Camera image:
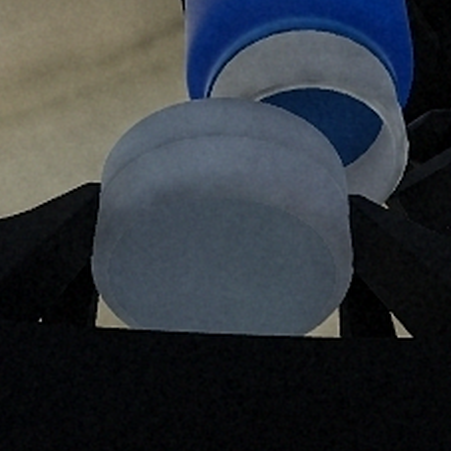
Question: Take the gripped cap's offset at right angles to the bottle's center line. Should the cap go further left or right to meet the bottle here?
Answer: right
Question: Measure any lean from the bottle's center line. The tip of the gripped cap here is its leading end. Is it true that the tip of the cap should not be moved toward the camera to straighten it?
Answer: Yes
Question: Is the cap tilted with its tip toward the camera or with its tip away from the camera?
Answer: It's tilted 5° with its tip toward the camera.
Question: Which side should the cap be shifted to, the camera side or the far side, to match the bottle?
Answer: The camera side, 1 mm.
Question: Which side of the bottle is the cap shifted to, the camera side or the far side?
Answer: The far side, 1 mm.
